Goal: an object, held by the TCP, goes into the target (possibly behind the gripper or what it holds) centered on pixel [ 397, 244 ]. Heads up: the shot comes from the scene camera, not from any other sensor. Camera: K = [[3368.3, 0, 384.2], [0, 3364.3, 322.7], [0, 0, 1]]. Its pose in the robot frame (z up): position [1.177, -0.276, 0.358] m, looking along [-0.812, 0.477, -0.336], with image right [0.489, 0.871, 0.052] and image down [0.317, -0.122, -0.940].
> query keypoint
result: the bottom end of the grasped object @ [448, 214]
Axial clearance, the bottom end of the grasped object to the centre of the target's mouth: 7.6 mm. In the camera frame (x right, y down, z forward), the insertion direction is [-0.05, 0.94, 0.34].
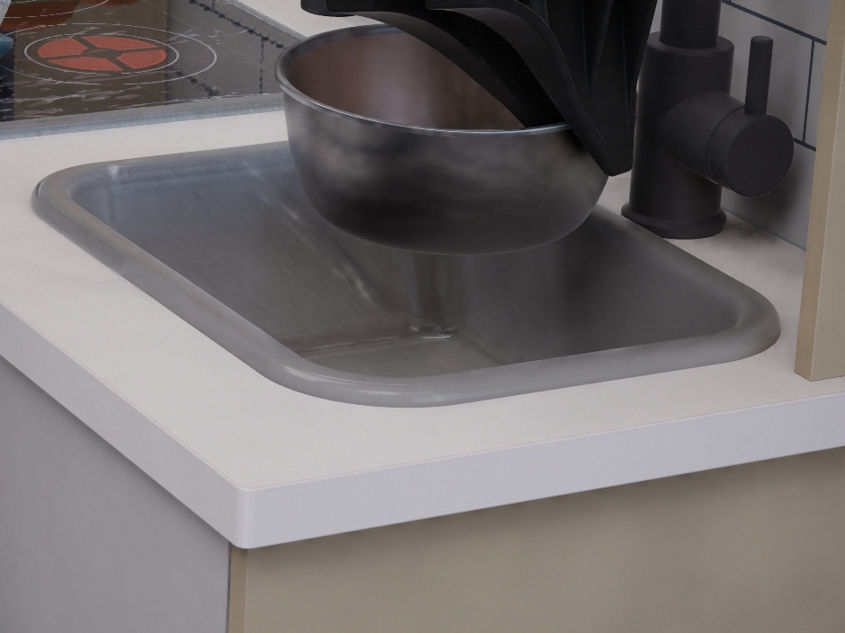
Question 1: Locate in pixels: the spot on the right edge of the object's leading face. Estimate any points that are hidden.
[578, 220]

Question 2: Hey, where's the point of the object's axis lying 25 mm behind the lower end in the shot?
[452, 143]

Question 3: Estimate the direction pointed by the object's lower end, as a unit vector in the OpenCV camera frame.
[-0.04, 0.93, 0.36]

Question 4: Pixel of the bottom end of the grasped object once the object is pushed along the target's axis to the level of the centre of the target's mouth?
[447, 235]

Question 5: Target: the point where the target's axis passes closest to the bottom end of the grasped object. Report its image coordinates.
[398, 222]

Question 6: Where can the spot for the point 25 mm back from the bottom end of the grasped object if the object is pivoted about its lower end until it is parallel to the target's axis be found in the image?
[453, 143]

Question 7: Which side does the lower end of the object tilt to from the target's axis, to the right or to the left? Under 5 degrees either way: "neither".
neither

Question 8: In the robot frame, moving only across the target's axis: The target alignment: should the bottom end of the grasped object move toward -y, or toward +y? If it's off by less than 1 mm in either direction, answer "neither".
-y

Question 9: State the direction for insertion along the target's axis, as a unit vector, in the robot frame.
[0.00, 0.00, -1.00]

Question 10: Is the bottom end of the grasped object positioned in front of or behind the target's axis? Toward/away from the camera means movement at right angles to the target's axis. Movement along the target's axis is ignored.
Behind

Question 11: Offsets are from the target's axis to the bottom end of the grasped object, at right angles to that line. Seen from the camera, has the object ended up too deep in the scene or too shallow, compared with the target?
Too deep

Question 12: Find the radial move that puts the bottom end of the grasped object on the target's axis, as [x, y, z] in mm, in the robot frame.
[2.2, -20.5, 0.0]

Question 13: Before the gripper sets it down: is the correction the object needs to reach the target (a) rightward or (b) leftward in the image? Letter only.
b

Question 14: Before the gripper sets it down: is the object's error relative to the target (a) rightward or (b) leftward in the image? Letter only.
a

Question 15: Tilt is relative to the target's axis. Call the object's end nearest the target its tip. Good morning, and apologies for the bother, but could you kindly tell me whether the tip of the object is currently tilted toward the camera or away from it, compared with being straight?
Away

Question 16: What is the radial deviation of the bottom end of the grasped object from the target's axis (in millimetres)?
20.7

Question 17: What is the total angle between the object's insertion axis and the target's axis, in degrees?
2
